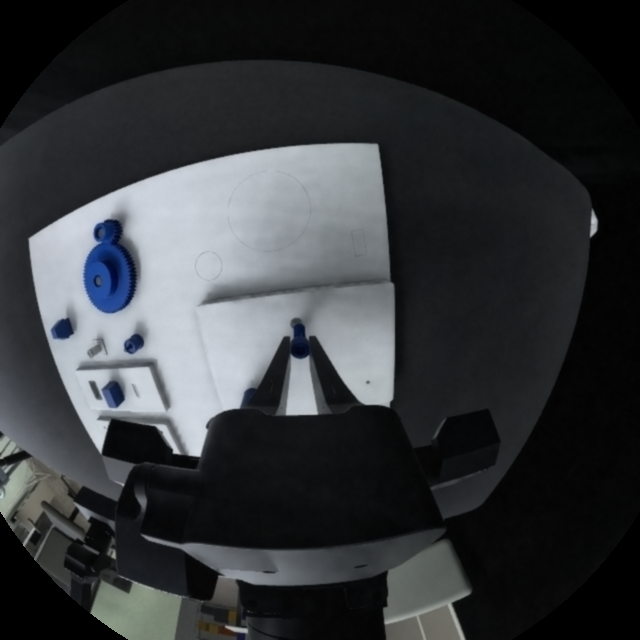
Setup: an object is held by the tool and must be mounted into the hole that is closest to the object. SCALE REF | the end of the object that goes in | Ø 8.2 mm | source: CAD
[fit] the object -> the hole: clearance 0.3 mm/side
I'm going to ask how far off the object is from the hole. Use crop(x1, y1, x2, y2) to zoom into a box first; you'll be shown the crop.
crop(240, 250, 340, 350)
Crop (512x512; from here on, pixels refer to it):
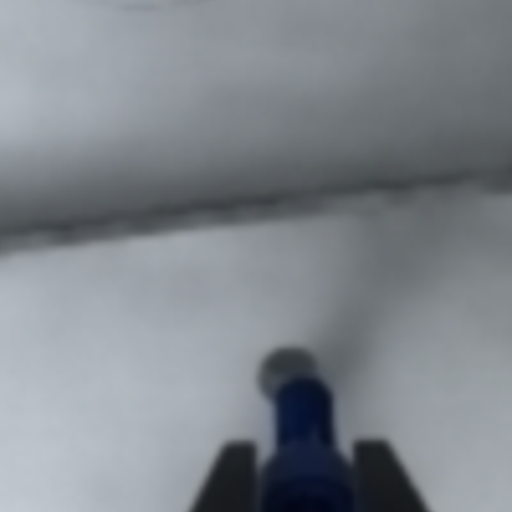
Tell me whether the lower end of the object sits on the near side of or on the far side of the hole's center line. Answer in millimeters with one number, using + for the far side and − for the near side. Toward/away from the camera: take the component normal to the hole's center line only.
+2.6
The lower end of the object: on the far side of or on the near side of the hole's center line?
far side
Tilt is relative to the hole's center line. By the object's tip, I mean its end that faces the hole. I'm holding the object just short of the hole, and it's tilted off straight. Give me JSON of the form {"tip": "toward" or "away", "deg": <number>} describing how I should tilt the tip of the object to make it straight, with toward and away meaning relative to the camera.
{"tip": "away", "deg": 12}
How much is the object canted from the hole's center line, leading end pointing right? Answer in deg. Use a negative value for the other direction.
-1
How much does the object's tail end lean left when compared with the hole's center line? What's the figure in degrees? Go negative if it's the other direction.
-1
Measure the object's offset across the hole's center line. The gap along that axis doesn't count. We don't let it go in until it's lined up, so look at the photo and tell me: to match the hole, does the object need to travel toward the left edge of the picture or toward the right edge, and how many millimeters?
Toward the left edge, 1.8 mm
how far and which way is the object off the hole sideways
1.8 mm right
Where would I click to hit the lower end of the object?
(303, 399)
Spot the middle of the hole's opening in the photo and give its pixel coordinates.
(290, 377)
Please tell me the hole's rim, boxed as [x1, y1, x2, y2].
[258, 347, 321, 408]
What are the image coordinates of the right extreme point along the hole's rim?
(321, 377)
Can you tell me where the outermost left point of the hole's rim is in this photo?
(258, 378)
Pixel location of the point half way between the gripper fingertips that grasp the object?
(296, 466)
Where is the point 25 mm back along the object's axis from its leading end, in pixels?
(307, 500)
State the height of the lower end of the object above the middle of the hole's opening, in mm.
2.0 mm
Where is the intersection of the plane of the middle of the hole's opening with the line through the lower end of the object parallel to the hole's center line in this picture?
(302, 395)
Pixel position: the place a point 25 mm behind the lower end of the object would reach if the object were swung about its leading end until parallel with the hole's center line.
(304, 463)
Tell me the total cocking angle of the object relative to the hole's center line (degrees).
12°
